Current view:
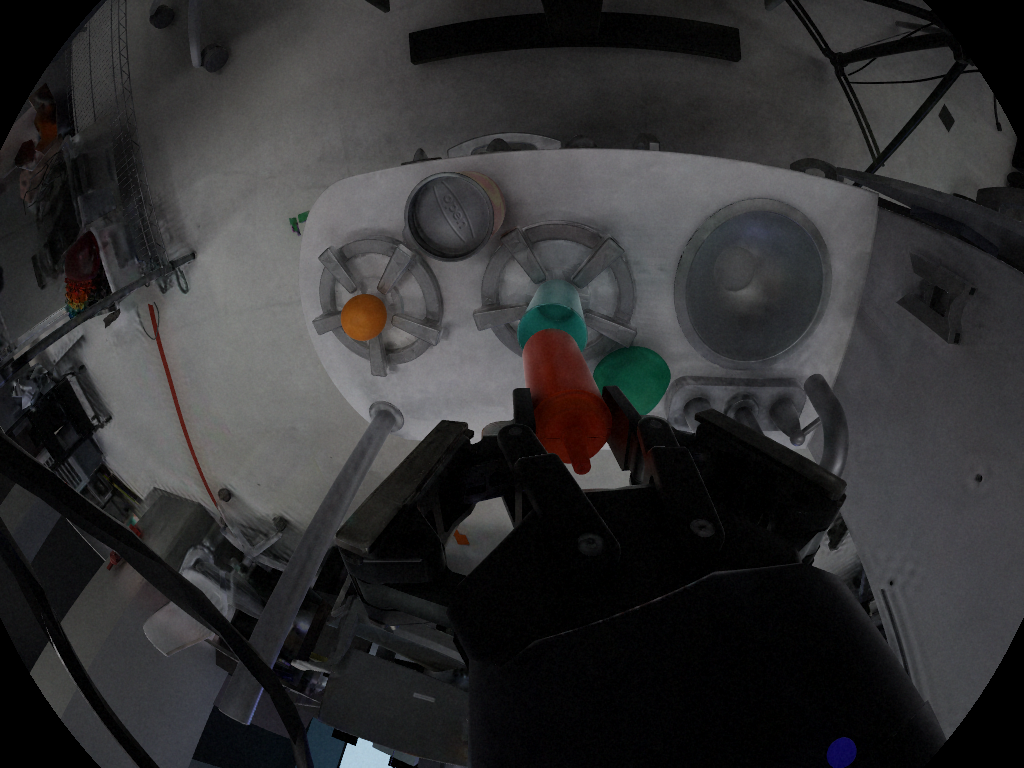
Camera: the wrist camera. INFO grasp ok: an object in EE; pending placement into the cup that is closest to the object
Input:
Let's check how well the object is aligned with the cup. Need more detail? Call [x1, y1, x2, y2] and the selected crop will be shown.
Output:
[430, 250, 710, 530]
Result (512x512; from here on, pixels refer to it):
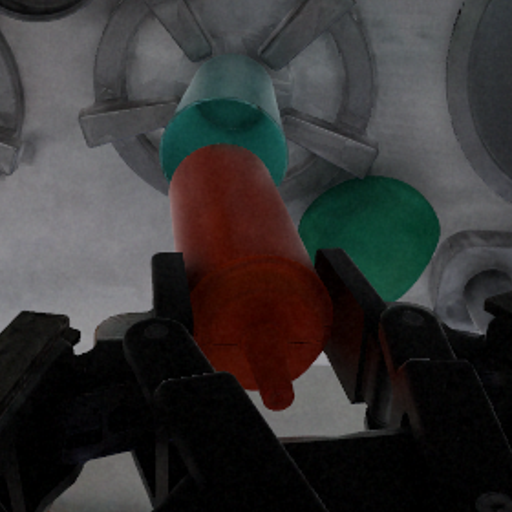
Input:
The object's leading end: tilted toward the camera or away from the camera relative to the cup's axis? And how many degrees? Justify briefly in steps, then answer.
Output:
Leading end at x=220, y=192
50 mm back along its center line: x=239, y=258
If it were straight, that would be at x=208, y=281
The difference has a component of 24.5 px toward the camera
At about 3.0 px/mm, that's 24.5 / 3.0 = 8.2 mm
Its back end leans asin(8.2 / 50) = 9° that way, so its leading end points away from the camera
=> 9° away
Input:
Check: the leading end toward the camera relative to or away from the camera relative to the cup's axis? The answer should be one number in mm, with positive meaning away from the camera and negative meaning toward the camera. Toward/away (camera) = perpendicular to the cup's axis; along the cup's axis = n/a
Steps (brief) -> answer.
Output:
Leading end at x=220, y=192, cup at x=223, y=157
Gap along the axis ≈ 30.9 mm
Pushed straight in, it lands at x=226, y=151
Its miss has a component of 5.7 px toward the camera
Scale that way ≈ 2.41 px/mm
Offset = 5.7 / 2.41 = 2.4 mm
=> -2.4
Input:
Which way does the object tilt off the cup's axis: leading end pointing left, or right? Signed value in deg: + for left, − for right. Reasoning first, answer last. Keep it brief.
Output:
Leading end at x=220, y=192
50 mm back along its center line: x=239, y=258
If it were straight, that would be at x=208, y=281
The difference has a component of 27.1 px right
At about 3.68 px/mm, that's 27.1 / 3.68 = 7.4 mm
Its back end leans asin(7.4 / 50) = 9° that way, so its leading end points left
=> 9
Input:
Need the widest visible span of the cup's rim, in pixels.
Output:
123
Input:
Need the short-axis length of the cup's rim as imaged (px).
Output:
109
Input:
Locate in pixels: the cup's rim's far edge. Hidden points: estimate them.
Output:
x=216, y=210
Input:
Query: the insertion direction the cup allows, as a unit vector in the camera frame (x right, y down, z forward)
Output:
[0.15, -0.55, 0.82]
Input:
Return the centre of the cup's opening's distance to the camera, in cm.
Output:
26.5 cm
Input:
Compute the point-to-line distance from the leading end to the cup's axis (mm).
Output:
2.5
